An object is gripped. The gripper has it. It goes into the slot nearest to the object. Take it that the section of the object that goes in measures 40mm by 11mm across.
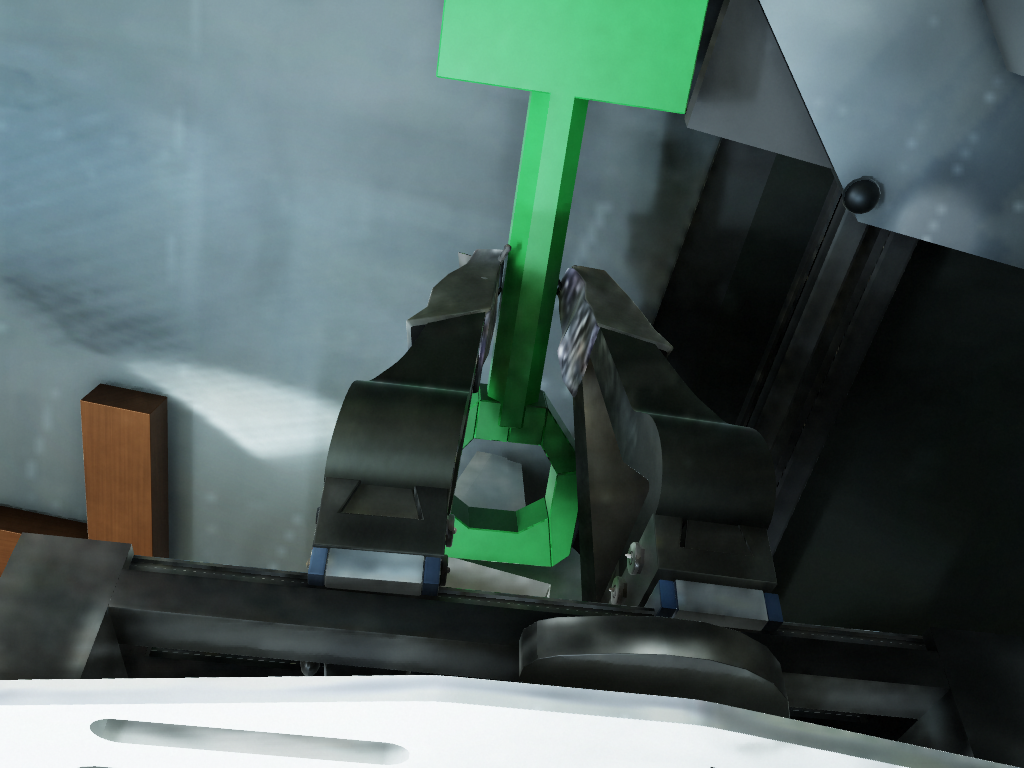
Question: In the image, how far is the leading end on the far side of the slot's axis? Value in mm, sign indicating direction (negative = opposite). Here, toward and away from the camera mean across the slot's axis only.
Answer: +7.4
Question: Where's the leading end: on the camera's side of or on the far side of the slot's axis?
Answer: Far side
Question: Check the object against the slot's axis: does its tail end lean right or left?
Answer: Left
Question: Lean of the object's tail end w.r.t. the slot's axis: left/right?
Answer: Left
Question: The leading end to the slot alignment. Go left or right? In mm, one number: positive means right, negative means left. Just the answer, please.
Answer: -2.7
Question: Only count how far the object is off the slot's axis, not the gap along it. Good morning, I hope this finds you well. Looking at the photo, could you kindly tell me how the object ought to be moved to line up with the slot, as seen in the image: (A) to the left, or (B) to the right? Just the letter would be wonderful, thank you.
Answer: A
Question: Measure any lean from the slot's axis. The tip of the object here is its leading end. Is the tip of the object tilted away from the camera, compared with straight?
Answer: No
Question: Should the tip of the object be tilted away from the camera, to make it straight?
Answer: Yes
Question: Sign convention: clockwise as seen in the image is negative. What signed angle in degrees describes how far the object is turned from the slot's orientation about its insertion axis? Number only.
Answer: 9
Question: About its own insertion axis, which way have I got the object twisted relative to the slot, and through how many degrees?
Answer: Counterclockwise, through 9 degrees.
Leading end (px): x=488, y=549
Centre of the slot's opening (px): x=468, y=578
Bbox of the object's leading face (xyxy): [418, 532, 557, 568]
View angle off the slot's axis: 51°
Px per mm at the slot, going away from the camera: 2.6
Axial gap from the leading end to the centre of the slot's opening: 4.5 mm
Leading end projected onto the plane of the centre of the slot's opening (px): x=484, y=563
